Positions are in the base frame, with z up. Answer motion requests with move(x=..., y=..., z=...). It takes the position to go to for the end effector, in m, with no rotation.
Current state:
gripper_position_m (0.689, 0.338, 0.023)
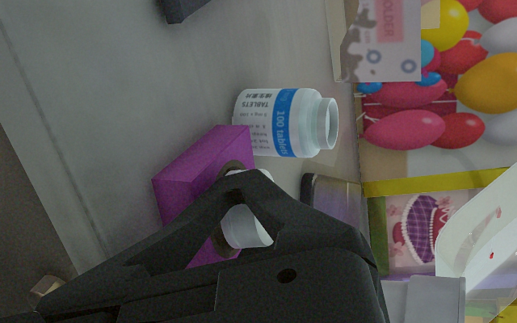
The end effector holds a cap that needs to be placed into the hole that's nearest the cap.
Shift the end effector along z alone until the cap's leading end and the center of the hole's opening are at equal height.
move(x=0.689, y=0.338, z=0.021)
